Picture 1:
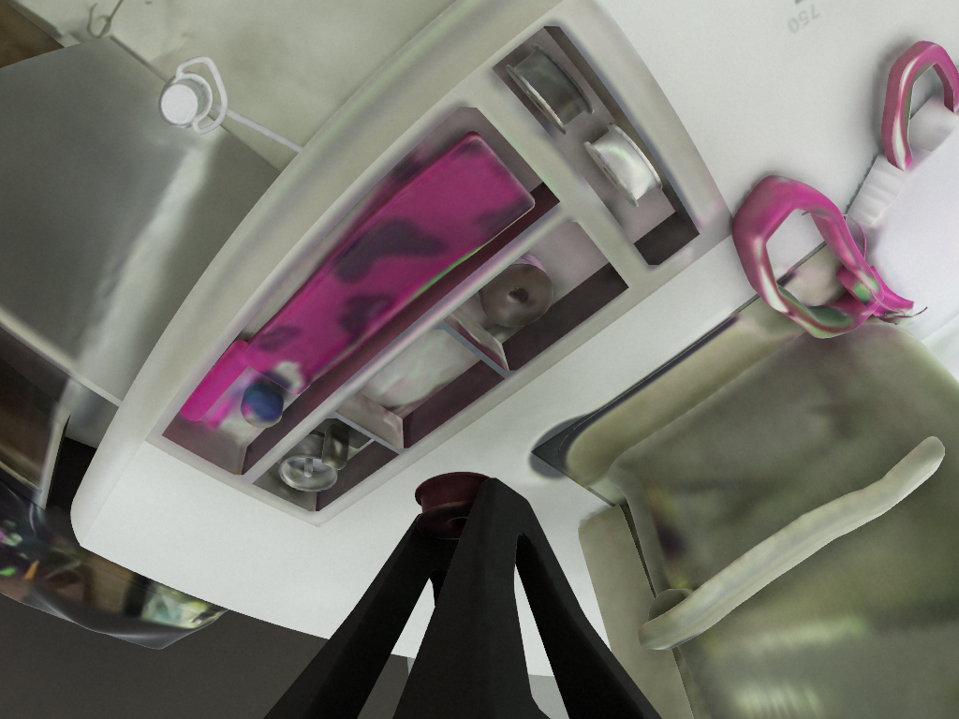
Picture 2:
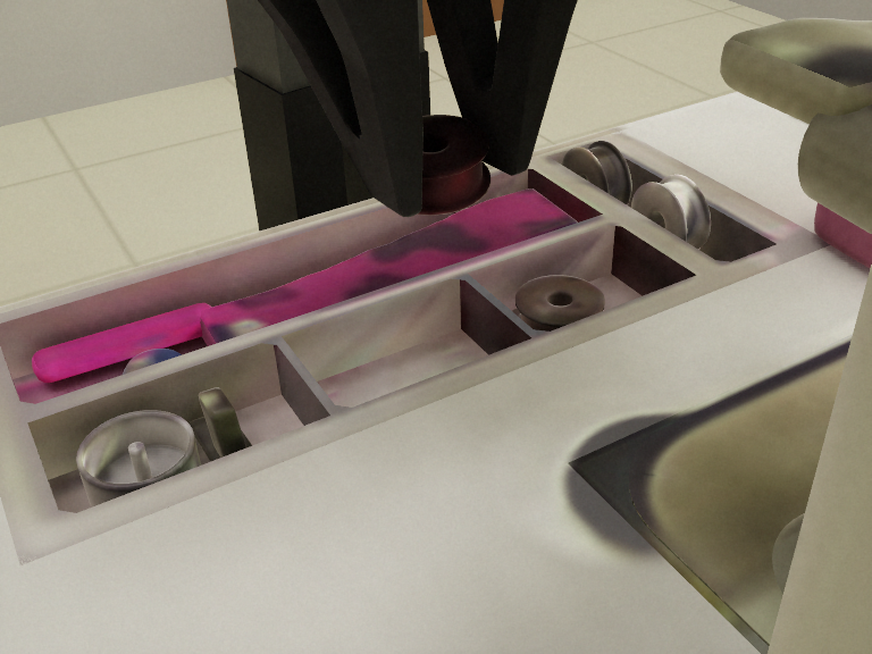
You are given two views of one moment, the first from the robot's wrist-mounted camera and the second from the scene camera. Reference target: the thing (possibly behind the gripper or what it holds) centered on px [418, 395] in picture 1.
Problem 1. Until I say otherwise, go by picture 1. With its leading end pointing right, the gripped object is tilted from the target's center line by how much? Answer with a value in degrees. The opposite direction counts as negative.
+1

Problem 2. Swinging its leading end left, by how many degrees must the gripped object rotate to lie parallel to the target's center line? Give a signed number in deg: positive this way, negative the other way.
+1

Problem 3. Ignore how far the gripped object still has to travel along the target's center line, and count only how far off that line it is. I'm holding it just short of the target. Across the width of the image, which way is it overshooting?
To the right.

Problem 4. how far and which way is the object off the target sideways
7.5 mm right

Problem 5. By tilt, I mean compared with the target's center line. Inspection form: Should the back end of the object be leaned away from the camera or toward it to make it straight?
The back end should be leaned 7° toward the camera.

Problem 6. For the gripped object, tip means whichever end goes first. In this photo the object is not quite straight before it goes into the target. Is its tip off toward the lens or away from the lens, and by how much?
Toward the lens, 7°
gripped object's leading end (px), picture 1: (456, 492)
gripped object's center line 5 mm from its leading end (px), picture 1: (458, 510)
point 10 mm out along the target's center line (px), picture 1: (419, 419)
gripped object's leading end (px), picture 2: (435, 183)
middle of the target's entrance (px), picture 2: (405, 337)
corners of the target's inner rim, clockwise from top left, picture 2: (280, 336), (459, 275), (532, 338), (340, 412)
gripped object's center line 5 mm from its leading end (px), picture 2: (433, 160)
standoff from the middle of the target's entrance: 36.1 mm
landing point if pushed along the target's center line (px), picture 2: (441, 339)
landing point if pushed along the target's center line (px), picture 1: (443, 392)

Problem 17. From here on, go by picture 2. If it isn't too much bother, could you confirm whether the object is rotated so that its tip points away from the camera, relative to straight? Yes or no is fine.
Yes

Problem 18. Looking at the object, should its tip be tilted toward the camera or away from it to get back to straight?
toward

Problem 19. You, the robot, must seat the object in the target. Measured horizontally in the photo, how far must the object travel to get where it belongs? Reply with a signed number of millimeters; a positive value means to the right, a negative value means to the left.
-7.4 mm

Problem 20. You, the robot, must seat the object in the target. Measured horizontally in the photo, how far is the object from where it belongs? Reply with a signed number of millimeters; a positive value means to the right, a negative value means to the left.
+7.4 mm
